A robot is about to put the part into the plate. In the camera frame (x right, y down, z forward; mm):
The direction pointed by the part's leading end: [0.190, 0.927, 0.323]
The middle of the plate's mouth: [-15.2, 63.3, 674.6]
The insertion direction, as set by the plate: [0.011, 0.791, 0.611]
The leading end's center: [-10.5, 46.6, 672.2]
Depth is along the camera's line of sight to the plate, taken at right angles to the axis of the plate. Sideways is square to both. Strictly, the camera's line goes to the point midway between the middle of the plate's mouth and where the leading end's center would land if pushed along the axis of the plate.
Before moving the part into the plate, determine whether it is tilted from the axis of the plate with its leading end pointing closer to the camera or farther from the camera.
closer

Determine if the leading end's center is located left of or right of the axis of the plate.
right

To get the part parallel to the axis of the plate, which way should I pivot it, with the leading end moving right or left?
left

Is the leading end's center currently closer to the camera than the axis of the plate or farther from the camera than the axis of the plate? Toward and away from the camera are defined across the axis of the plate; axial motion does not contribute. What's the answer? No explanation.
farther
